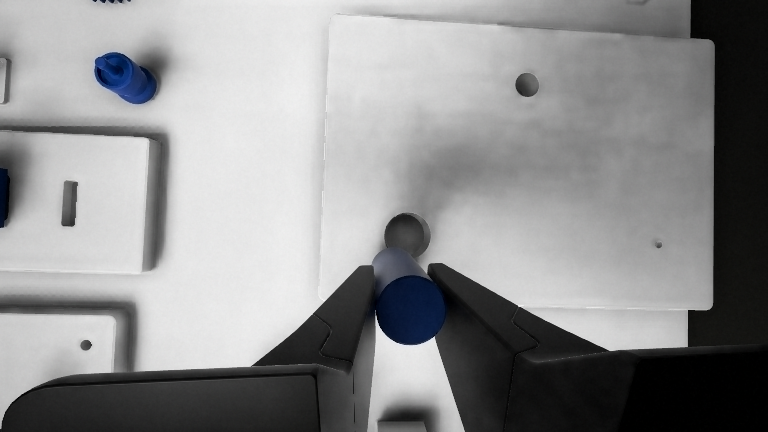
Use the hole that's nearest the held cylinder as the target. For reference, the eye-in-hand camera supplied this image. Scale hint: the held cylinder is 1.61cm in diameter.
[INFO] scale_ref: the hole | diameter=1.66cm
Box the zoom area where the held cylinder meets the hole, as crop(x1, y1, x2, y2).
crop(320, 180, 500, 360)
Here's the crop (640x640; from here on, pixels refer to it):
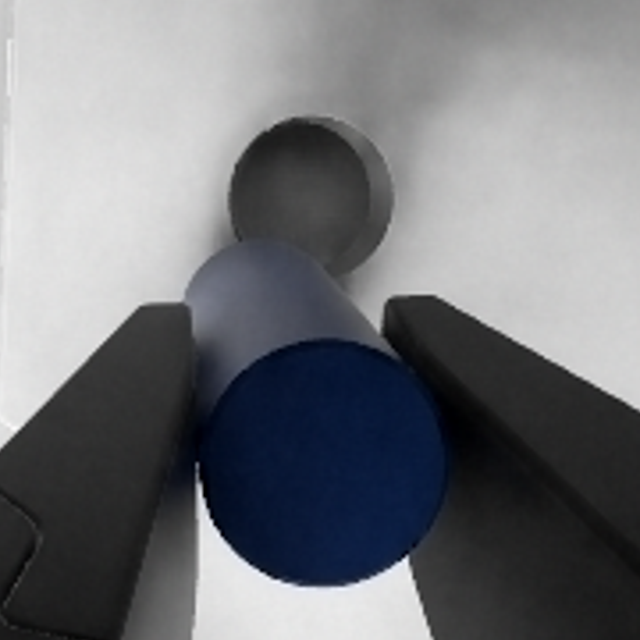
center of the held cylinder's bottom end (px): (260, 318)
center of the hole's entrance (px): (312, 197)
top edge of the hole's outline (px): (311, 115)
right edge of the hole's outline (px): (393, 197)
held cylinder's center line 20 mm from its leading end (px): (280, 363)
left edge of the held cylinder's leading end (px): (179, 319)
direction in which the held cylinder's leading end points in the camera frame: [-0.06, -0.05, 1.00]
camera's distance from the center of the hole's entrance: 13.9 cm
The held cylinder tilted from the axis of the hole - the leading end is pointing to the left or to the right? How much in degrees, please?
right, 0.1°
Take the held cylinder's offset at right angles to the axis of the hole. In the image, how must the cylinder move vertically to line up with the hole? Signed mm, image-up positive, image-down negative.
+12.0 mm
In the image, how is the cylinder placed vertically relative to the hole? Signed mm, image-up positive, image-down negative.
-12.0 mm
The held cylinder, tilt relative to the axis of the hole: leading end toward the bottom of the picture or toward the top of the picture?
up
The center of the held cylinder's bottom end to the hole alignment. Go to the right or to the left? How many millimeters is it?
right, 5.6 mm
